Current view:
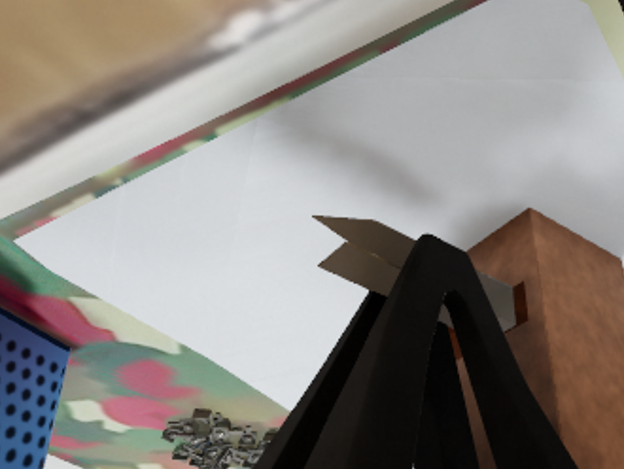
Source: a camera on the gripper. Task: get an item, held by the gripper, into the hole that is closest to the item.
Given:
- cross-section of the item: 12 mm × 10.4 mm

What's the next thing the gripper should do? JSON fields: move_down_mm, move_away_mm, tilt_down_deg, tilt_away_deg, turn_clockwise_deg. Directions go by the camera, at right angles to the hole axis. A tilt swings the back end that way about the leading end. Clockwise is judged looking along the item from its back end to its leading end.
{"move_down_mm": -2.4, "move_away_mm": 5.0, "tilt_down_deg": 0, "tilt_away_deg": 0, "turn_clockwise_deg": 0}
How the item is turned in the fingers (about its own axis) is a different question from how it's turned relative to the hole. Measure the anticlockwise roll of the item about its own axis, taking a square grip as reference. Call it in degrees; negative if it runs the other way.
0.1
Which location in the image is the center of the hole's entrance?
(509, 309)
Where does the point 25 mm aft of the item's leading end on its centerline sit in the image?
(424, 280)
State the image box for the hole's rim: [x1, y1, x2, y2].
[493, 280, 528, 338]
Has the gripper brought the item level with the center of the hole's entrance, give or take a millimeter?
No
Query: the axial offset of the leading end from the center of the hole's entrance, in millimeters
6.7
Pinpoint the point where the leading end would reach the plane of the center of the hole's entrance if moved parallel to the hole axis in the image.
(517, 323)
